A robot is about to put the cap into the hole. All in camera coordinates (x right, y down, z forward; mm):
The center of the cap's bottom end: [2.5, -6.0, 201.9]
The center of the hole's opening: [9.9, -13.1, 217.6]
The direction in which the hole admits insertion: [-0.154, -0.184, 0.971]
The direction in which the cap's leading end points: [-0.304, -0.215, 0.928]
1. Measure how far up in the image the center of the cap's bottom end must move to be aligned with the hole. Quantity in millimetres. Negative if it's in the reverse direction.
+4.1
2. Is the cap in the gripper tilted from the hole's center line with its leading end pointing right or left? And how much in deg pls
left, 9°
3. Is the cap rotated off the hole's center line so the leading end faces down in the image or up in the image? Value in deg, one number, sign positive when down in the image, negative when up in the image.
-2
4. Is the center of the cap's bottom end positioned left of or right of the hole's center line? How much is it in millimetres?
left, 9.8 mm
